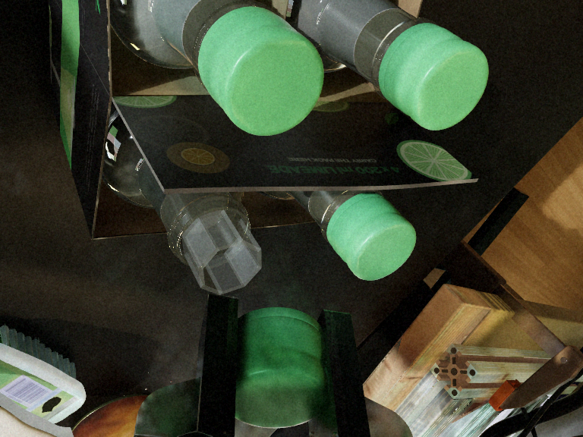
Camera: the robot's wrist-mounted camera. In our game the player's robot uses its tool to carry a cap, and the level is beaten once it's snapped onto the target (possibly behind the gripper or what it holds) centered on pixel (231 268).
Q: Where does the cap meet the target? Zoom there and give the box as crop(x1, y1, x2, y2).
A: crop(130, 190, 360, 420)
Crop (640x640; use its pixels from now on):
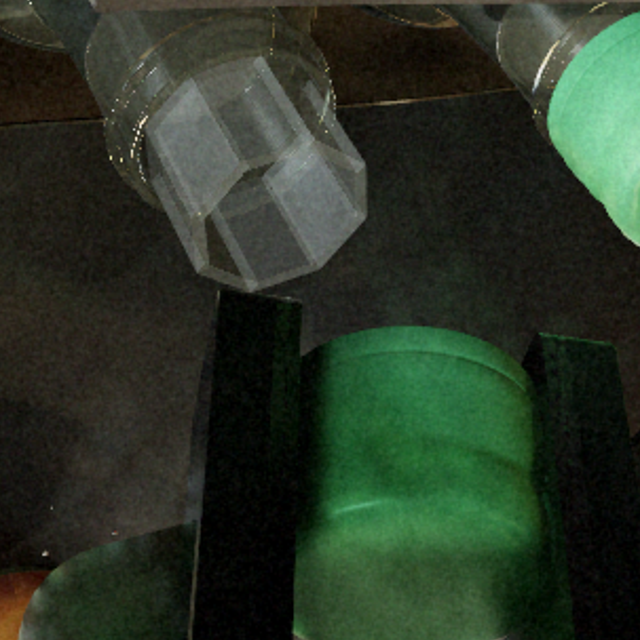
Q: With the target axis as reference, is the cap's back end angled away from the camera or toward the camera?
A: Toward
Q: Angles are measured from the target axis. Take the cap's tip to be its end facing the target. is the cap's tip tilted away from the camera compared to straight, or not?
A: yes
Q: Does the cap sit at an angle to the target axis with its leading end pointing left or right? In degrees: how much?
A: Right, 23 deg
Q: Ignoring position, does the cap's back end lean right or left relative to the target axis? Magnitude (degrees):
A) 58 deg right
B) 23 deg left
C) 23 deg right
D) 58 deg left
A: B
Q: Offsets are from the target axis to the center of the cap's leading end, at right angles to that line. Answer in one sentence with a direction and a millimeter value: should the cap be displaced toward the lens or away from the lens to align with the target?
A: It should be displaced 3.3 mm toward the lens.
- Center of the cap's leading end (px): (404,412)
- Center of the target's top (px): (281,218)
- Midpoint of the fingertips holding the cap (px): (397,376)
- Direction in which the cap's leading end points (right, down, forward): [-0.04, -0.65, 0.76]
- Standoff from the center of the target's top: 25.7 mm
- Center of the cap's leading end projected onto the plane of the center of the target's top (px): (299,232)
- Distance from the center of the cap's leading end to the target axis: 3.5 mm
